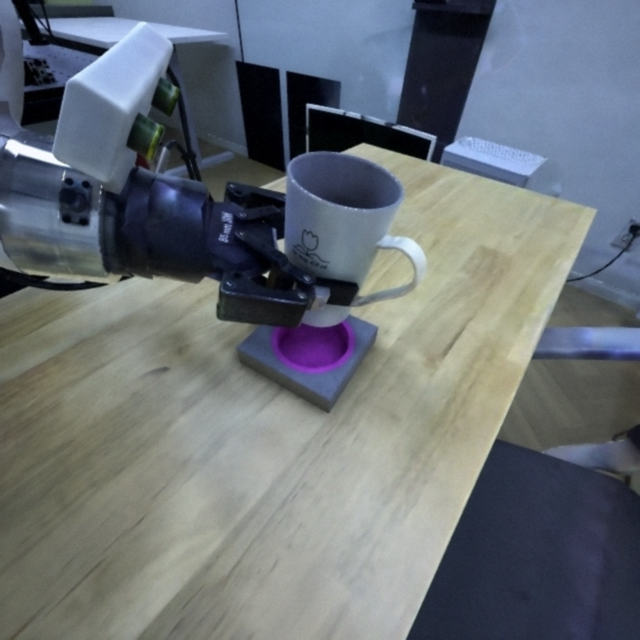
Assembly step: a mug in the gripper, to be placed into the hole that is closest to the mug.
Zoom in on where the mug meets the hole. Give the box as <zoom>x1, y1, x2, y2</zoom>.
<zoom>180, 50, 480, 350</zoom>
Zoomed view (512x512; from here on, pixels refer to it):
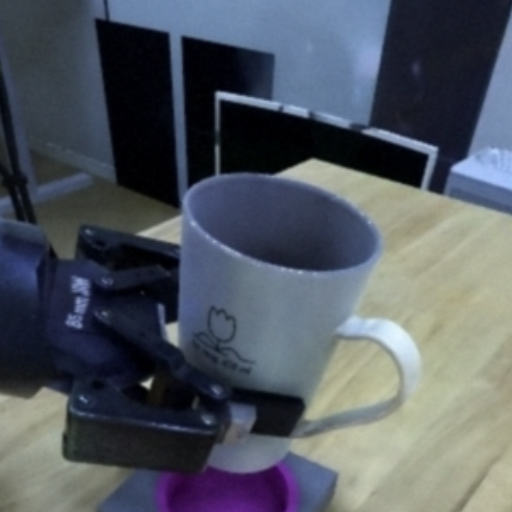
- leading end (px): [234, 429]
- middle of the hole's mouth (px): [227, 491]
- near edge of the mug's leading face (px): [233, 474]
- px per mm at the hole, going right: 1.7
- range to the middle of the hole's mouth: 31.2 cm
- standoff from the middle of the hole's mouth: 22.3 mm
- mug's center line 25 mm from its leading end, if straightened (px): [235, 396]
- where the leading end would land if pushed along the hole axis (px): [233, 456]
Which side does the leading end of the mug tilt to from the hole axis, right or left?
left
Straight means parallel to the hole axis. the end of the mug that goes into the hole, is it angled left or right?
left
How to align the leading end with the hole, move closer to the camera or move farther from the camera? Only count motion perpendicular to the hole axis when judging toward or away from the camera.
closer
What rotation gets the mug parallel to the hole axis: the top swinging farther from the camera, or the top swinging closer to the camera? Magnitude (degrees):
2.4° farther
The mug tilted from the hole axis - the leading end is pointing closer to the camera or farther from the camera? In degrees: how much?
2.4° farther
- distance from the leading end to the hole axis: 28.6 mm
